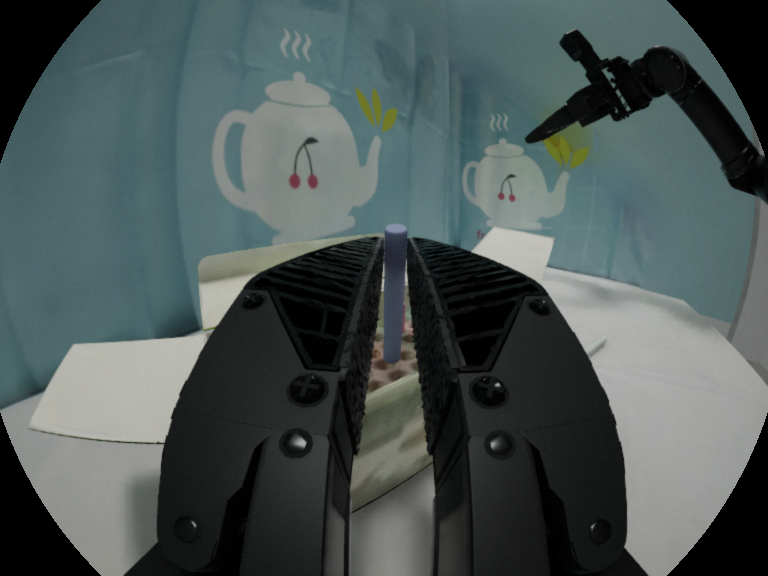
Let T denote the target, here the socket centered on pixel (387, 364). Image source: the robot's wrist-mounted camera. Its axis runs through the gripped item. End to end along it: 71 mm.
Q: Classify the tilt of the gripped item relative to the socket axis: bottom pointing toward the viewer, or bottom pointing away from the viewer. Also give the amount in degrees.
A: 20° away

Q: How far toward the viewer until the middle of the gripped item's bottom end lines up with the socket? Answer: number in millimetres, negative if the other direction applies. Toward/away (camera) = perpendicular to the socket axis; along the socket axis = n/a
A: +3.8
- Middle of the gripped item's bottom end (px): [391, 357]
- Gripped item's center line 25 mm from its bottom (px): [393, 322]
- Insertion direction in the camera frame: [-0.01, 0.95, 0.32]
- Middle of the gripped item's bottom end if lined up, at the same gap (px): [387, 361]
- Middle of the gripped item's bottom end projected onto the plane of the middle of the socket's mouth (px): [391, 360]
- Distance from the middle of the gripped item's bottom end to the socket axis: 4.4 mm
